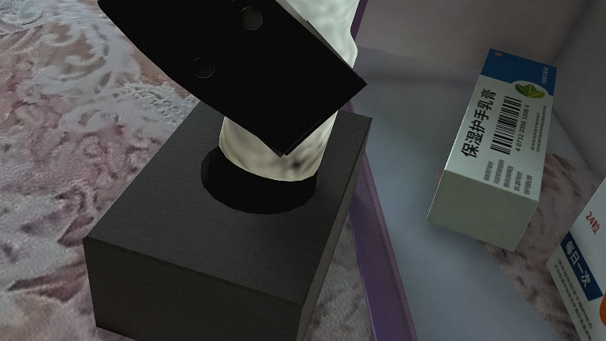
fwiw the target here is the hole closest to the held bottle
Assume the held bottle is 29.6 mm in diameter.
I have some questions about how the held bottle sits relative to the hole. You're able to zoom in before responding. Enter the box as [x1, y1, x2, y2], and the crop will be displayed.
[90, 0, 400, 310]
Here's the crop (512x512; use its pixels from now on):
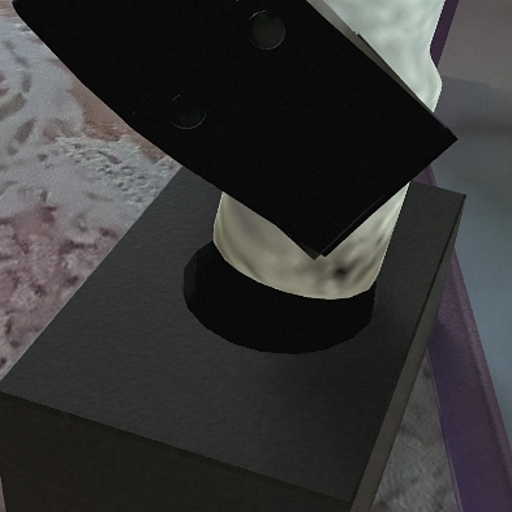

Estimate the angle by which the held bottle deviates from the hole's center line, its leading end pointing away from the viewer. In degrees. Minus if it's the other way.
-16

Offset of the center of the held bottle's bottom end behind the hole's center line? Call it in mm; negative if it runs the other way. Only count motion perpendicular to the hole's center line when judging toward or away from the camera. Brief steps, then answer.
Leading end at (292, 263), hole at (281, 285)
Gap along the axis ≈ 5.5 mm
Pushed straight in, it lands at (289, 288)
Its miss has a component of 1.7 px toward the viewer
Scale that way ≈ 3.54 px/mm
Offset = 1.7 / 3.54 = 0.5 mm
=> -0.5

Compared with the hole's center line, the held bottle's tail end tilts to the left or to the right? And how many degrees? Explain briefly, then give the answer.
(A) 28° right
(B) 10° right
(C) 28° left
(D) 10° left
Leading end at (292, 263)
30 mm back along its center line: (341, 102)
If it were straight, that would be at (308, 114)
The difference has a component of 31.7 px to the right
At about 6.23 px/mm, that's 31.7 / 6.23 = 5.1 mm
Its tail end leans asin(5.1 / 30) = 10° that way, so its leading end points to the left
=> B

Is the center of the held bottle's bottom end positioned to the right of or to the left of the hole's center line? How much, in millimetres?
Right, 1.6 mm

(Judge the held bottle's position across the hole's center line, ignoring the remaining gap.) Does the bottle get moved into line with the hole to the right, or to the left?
left

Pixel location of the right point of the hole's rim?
(379, 295)

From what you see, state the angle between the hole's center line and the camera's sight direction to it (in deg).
50°

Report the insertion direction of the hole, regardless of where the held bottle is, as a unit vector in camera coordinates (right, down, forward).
[-0.12, 0.77, 0.63]

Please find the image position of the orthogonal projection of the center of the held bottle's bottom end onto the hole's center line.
(283, 261)

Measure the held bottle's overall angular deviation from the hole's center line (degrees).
18°
